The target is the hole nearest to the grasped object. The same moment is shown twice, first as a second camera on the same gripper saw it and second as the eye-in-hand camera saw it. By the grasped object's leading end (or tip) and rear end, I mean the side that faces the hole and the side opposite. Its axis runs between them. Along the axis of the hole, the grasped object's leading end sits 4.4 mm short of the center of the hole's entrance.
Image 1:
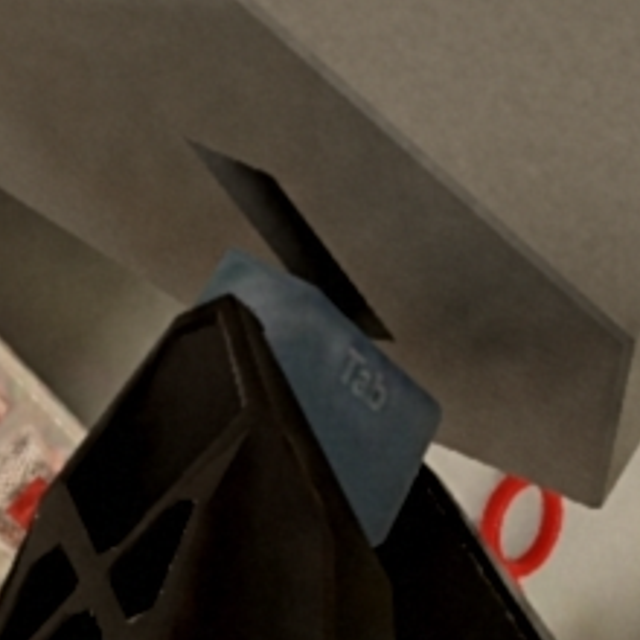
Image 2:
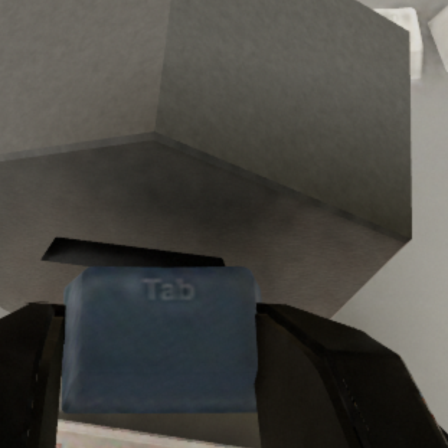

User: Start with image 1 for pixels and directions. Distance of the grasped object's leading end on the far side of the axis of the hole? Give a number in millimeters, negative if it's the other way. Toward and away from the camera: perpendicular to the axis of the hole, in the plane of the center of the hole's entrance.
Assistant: -5
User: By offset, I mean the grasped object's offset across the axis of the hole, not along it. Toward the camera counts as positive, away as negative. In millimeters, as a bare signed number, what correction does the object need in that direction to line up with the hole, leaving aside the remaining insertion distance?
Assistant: -5
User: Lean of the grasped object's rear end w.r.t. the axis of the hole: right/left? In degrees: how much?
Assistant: Right, 8°
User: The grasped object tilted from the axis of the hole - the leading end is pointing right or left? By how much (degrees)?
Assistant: Left, 8°
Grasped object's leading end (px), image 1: (353, 333)
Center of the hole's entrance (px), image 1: (300, 252)
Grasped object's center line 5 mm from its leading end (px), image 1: (327, 381)
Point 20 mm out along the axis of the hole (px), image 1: (166, 416)
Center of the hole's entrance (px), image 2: (137, 260)
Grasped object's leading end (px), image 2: (164, 272)
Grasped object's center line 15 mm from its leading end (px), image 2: (168, 381)
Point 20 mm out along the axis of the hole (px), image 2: (120, 394)
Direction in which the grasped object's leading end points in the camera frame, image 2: [-0.01, -0.90, 0.43]
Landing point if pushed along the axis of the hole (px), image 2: (168, 242)
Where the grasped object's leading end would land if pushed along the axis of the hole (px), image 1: (381, 297)
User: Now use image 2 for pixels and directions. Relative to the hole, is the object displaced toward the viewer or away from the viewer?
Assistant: Toward the viewer
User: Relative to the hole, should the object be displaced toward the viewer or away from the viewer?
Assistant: Away from the viewer
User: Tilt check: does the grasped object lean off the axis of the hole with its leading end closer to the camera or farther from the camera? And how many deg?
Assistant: Farther, 3°
